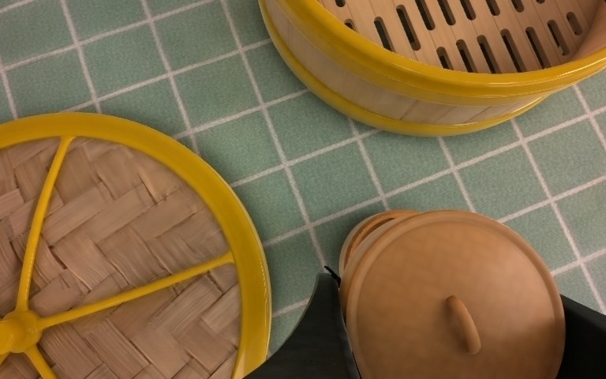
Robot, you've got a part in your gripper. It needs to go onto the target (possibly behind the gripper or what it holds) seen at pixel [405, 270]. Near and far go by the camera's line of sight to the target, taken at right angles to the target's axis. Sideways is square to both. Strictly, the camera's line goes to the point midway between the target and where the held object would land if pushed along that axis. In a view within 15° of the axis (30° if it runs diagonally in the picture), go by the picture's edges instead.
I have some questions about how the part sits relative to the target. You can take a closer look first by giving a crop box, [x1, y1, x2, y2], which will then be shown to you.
[256, 29, 606, 379]
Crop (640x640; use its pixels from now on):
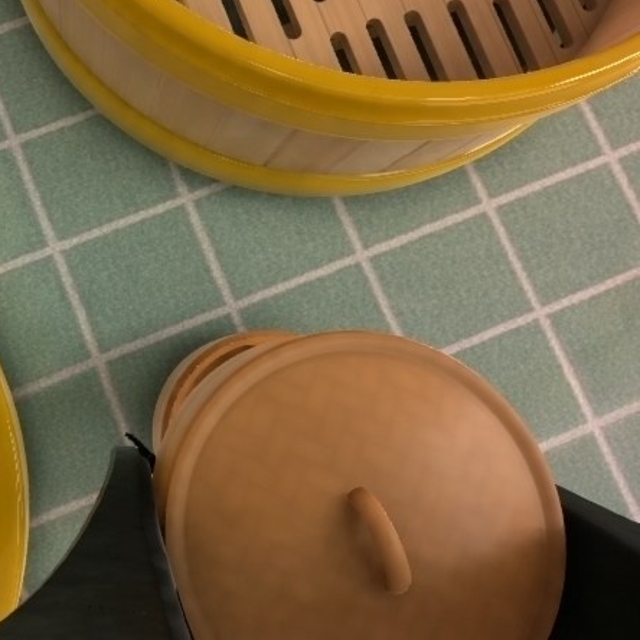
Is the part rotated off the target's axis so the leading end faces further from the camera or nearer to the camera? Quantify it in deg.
further, 1°
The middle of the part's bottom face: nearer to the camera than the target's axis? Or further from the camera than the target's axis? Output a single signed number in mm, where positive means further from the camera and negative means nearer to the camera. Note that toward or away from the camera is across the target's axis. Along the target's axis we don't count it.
-7
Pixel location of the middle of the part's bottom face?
[320, 507]
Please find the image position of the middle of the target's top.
[274, 442]
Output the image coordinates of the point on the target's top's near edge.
[175, 398]
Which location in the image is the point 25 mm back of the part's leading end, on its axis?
[389, 547]
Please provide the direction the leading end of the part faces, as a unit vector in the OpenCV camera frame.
[0.00, 0.12, 0.99]
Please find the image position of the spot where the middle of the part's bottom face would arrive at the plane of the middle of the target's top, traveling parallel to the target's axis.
[237, 461]
